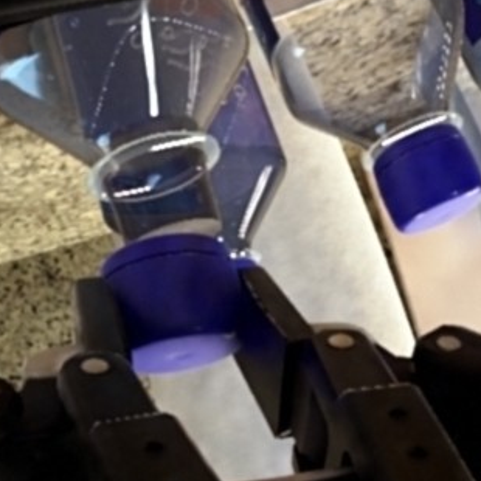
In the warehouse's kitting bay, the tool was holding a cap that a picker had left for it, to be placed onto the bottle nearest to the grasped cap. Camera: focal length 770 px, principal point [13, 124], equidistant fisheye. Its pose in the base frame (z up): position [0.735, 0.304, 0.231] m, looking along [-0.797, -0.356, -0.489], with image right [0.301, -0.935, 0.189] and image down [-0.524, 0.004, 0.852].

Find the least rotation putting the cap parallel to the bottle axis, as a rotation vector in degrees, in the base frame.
[9, -2, 0]
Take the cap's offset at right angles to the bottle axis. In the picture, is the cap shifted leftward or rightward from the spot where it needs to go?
It's shifted leftward.
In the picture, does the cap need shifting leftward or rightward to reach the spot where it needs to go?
It needs shifting rightward.
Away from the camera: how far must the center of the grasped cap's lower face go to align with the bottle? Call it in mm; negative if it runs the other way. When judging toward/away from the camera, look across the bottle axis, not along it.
6.2
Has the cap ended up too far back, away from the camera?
No
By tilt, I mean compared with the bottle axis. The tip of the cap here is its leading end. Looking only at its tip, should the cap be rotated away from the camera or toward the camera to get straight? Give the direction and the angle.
Toward the camera, 7°
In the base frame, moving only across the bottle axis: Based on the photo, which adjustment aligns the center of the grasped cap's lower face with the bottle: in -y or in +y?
-y
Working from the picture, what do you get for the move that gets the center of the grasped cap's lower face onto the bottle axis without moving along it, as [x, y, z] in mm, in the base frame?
[-3.2, -6.3, 0.0]
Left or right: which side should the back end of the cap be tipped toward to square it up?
Right
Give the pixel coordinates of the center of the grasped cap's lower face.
[164, 261]
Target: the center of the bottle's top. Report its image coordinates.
[174, 240]
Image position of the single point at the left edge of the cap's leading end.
[99, 273]
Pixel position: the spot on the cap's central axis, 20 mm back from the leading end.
[177, 347]
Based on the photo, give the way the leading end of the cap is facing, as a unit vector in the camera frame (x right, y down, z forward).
[-0.05, -0.82, 0.57]
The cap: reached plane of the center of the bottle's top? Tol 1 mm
no
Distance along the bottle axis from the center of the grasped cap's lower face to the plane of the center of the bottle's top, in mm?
6.0 mm
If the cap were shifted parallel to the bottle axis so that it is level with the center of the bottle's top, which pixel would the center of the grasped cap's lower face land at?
[157, 236]
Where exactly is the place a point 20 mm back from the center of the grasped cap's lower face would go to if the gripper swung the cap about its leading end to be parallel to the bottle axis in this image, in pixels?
[188, 348]
